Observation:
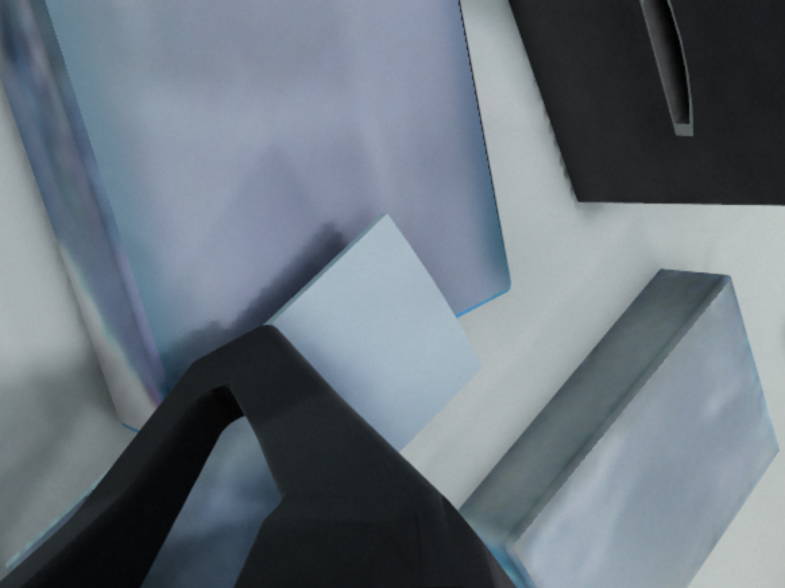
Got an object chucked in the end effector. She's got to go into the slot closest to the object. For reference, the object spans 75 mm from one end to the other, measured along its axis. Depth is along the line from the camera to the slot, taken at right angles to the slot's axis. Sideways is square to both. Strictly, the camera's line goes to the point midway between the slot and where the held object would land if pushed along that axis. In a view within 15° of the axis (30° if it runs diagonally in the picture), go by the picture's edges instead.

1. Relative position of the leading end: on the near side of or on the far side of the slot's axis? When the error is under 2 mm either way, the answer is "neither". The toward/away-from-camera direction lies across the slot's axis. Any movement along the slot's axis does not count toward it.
neither

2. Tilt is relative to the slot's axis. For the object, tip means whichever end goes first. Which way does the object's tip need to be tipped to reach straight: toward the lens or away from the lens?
Away from the lens, by 13°.

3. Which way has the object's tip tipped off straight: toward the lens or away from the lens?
Toward the lens, by 13°.

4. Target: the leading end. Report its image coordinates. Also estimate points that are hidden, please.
[437, 295]

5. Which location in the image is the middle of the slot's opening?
[666, 41]

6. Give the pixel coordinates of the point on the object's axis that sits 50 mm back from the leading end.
[213, 512]

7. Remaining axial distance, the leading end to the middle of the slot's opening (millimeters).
77.7 mm

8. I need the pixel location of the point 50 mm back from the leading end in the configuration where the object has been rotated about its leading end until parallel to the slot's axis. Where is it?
[219, 508]

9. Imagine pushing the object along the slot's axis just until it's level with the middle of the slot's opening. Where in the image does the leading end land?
[682, 55]

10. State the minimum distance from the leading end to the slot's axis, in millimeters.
4.1 mm
